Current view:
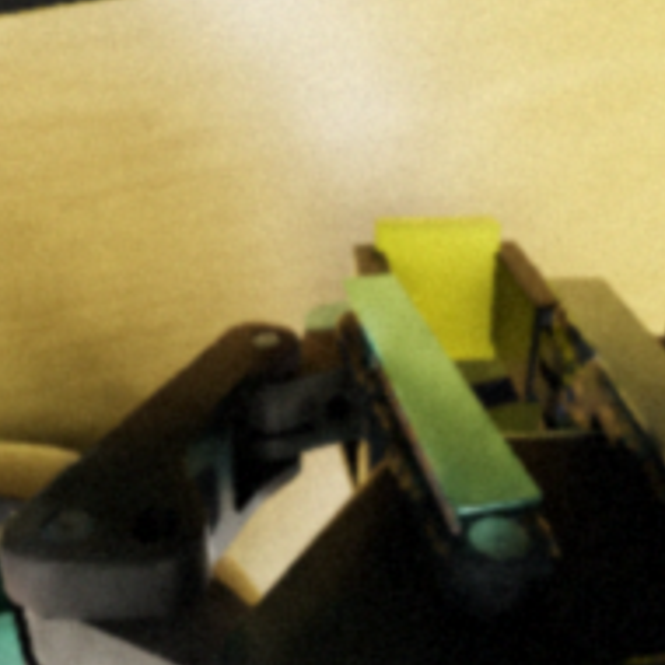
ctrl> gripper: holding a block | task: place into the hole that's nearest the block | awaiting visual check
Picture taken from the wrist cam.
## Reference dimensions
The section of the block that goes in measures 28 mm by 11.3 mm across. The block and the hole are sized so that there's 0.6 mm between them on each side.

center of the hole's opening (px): (505,390)
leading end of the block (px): (432,352)
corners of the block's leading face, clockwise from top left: (374,344), (486,345), (494,360), (375,359)
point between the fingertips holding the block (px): (430,281)
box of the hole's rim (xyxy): [441, 368, 573, 414]
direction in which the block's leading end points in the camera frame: [0.01, 0.98, 0.20]
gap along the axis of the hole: 13 mm
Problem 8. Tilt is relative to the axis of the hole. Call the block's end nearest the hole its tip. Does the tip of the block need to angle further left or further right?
Further right
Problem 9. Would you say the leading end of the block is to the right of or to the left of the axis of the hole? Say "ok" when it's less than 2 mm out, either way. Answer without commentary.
left
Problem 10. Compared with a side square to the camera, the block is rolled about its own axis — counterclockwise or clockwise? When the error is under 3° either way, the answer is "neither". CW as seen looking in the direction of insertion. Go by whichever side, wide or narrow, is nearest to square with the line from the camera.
counterclockwise
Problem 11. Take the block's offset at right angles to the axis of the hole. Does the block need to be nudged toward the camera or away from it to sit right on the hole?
Away from it
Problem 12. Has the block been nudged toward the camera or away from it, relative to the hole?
Toward it
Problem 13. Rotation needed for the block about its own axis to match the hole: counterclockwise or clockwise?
counterclockwise
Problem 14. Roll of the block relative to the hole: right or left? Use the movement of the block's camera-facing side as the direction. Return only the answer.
left
